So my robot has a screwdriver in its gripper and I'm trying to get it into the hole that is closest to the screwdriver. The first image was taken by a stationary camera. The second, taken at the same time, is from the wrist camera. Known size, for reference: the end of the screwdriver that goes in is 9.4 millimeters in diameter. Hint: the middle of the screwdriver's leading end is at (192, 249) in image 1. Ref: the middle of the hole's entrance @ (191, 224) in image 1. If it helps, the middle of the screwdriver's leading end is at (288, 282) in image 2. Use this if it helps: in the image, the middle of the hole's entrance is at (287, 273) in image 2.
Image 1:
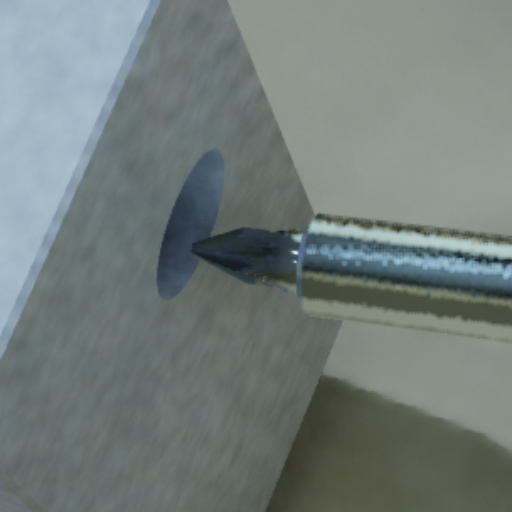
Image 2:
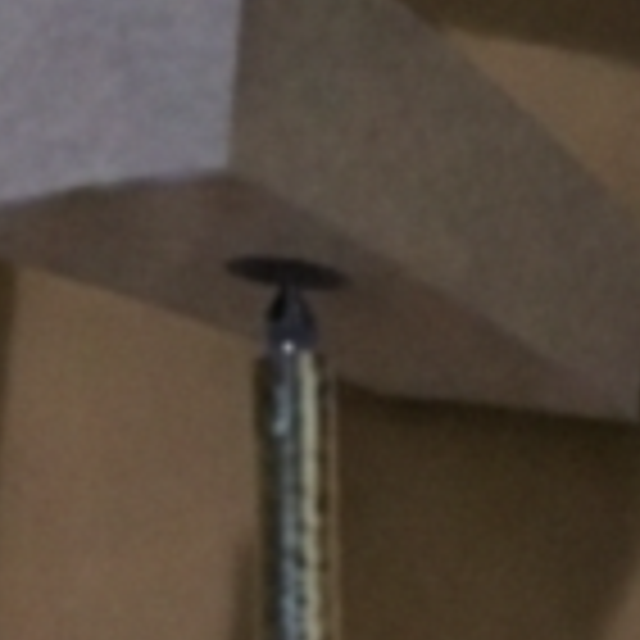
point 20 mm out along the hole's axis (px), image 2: (271, 428)
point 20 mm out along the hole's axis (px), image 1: (397, 298)
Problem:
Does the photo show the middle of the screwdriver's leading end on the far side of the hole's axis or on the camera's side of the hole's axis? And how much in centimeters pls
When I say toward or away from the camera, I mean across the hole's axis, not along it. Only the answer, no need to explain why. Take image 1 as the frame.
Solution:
0.21 cm to the far side
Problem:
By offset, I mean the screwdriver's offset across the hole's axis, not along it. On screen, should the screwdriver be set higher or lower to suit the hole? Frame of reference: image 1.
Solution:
higher
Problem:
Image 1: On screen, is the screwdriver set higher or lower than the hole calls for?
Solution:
lower
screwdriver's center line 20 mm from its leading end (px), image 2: (294, 429)
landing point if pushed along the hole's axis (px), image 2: (288, 279)
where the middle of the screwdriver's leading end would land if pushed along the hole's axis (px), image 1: (189, 247)
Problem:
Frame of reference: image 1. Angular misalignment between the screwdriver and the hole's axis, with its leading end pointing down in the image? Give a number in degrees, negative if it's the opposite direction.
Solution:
12
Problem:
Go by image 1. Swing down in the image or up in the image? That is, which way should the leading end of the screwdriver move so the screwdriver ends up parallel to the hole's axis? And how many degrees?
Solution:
12 deg up
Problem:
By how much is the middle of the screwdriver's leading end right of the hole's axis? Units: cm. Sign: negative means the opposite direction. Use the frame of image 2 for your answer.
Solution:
0.02
